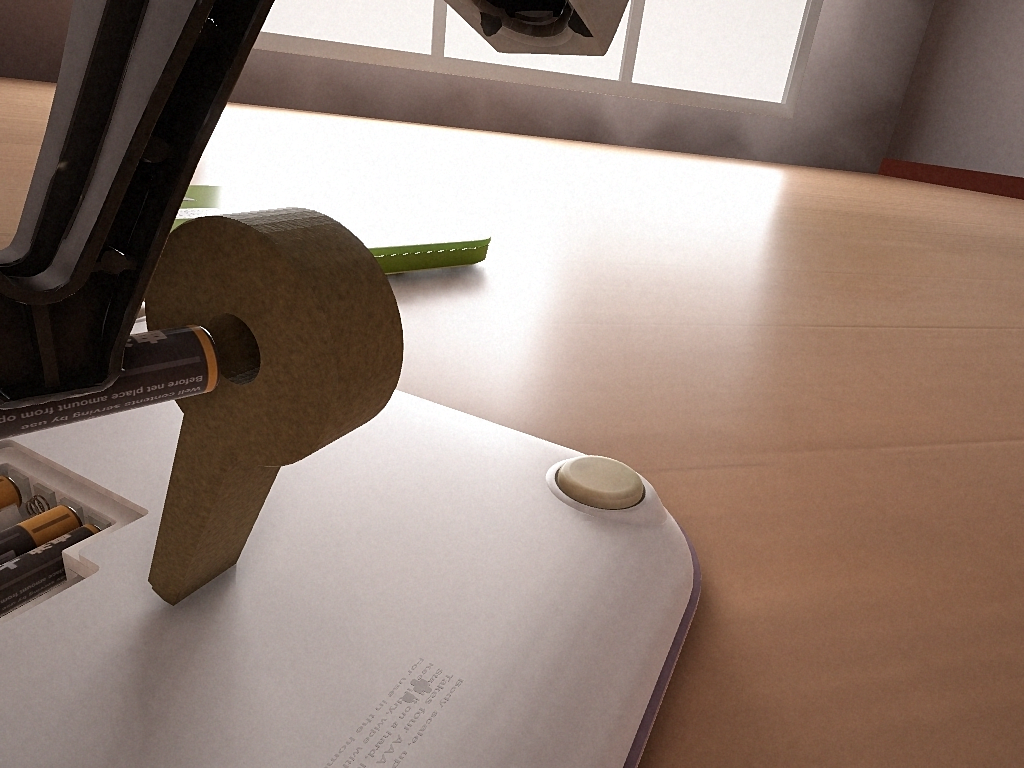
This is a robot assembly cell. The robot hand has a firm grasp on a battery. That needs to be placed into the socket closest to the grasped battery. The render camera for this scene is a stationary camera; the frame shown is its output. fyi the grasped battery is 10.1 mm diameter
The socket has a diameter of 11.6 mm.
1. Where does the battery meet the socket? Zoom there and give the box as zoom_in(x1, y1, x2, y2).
zoom_in(80, 240, 300, 460)
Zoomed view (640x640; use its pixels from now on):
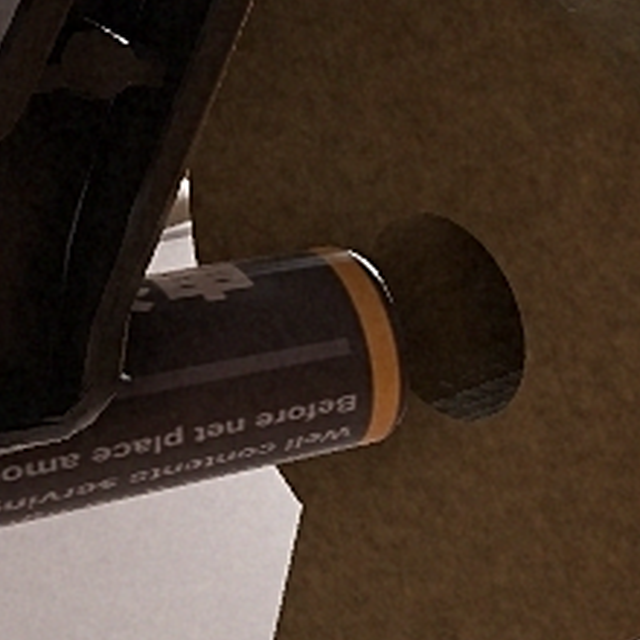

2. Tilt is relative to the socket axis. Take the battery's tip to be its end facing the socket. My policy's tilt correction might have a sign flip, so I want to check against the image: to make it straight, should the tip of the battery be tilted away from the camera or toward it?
The tip should be tilted away from the camera.

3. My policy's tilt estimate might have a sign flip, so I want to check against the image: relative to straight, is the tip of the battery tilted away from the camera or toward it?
The tip is tilted toward the camera.

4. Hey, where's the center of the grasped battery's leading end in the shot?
(367, 341)

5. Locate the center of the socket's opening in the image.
(444, 318)

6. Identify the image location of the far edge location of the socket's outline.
(378, 340)

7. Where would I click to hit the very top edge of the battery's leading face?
(341, 244)

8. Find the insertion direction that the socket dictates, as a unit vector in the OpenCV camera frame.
[0.44, -0.31, 0.84]

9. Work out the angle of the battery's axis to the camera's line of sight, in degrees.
67 degrees

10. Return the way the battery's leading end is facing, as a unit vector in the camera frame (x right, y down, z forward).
[0.65, -0.22, 0.73]

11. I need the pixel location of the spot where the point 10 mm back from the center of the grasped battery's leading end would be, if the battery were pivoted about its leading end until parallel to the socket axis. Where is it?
(190, 399)

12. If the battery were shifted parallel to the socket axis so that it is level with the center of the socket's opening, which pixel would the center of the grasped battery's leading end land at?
(445, 315)
